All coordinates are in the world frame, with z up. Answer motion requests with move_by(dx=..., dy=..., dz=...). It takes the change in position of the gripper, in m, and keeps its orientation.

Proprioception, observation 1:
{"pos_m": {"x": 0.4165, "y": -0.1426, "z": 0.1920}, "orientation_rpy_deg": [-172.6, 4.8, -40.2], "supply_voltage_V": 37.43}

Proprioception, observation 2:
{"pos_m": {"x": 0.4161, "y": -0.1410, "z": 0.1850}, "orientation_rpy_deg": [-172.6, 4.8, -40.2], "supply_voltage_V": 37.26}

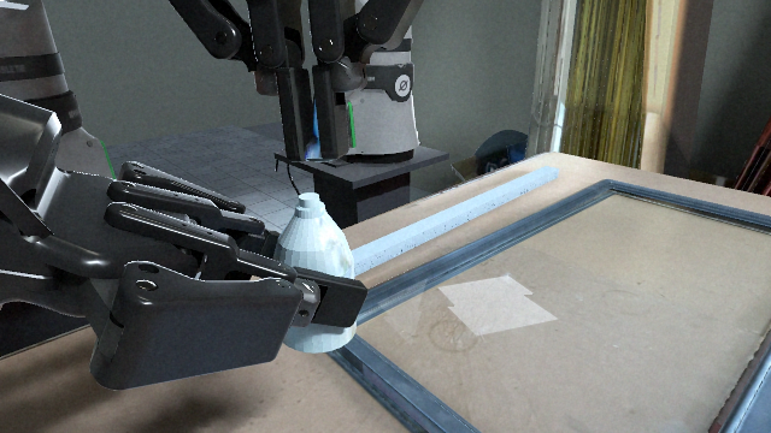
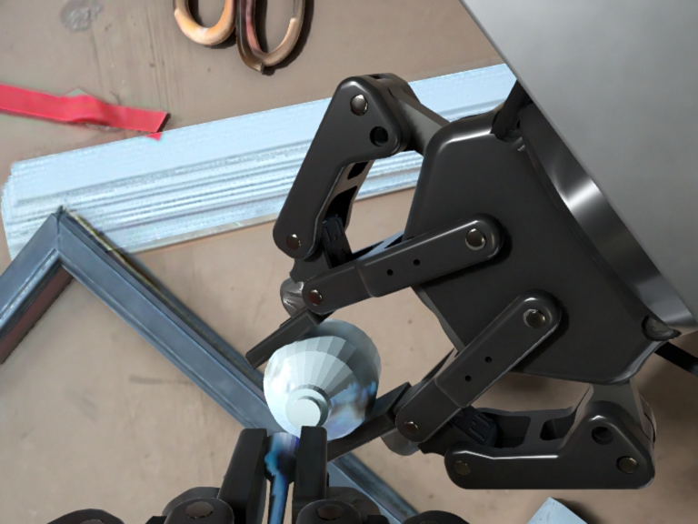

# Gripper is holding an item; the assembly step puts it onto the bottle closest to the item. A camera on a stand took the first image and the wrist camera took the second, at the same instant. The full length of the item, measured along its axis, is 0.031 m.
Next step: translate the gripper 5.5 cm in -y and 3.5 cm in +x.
move_by(dx=0.0350, dy=-0.0550, dz=0.0000)

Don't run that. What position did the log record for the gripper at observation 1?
{"x": 0.4165, "y": -0.1426, "z": 0.1920}

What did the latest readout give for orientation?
[-172.6, 4.8, -40.2]
